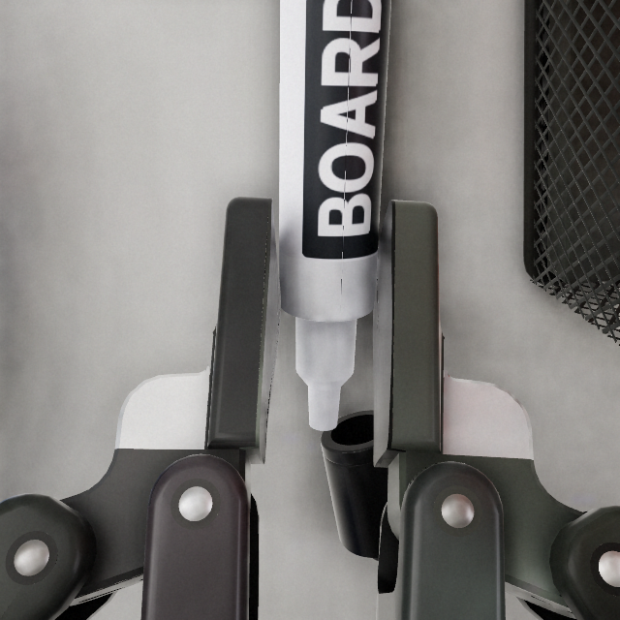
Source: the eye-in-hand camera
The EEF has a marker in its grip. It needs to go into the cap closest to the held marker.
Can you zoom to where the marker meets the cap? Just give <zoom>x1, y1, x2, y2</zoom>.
<zoom>200, 260, 480, 540</zoom>
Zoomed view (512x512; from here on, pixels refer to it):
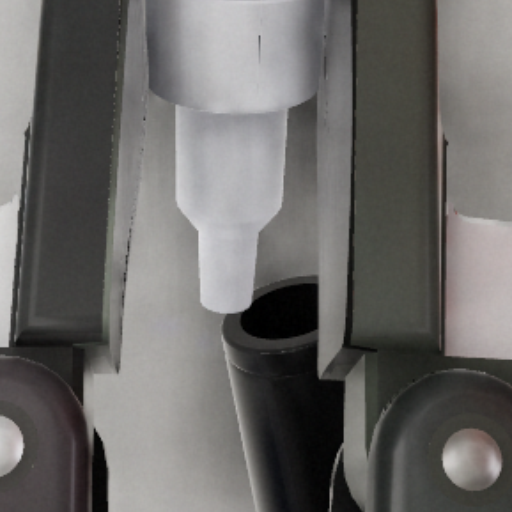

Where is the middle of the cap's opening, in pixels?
(291, 310)

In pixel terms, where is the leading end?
(225, 309)

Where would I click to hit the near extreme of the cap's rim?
(299, 336)

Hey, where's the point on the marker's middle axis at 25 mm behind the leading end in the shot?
(232, 76)

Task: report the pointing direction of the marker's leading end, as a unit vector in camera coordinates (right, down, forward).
[-0.02, 0.94, 0.33]

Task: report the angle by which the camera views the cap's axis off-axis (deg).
61°

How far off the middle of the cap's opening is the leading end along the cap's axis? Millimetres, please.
3.2 mm

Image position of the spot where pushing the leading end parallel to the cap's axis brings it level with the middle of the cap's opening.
(233, 336)

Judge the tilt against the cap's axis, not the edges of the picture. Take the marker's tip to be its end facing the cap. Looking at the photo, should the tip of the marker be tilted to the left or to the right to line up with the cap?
To the right.

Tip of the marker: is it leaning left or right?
Left.

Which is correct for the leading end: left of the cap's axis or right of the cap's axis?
left

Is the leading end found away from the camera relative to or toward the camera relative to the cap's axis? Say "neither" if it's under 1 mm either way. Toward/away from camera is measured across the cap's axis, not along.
toward
